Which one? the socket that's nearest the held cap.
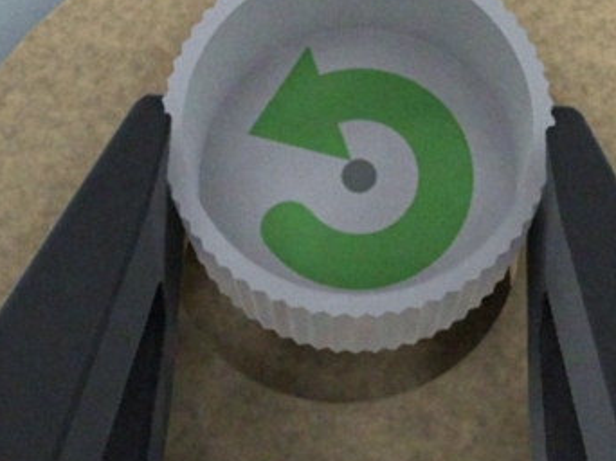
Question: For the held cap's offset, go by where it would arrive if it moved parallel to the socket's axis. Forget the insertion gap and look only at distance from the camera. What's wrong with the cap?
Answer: Too far from the camera.
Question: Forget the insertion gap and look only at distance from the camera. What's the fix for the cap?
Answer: Move it toward the camera.
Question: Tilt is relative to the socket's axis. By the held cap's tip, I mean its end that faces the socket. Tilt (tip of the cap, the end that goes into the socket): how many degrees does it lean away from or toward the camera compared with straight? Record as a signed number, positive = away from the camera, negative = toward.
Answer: 10°
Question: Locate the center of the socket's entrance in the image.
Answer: (346, 233)
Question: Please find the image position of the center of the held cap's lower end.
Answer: (358, 181)
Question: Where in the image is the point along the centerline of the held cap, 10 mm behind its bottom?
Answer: (358, 147)
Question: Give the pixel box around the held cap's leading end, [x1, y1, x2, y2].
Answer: [186, 23, 529, 354]
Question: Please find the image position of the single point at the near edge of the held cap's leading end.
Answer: (360, 355)
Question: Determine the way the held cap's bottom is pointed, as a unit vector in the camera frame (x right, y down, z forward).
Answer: [-0.05, 0.42, 0.91]
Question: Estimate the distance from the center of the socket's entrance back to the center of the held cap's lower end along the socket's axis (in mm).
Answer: 8.2
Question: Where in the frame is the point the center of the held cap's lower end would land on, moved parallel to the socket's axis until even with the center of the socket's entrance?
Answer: (358, 221)
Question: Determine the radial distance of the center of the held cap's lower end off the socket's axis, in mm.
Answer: 1.6
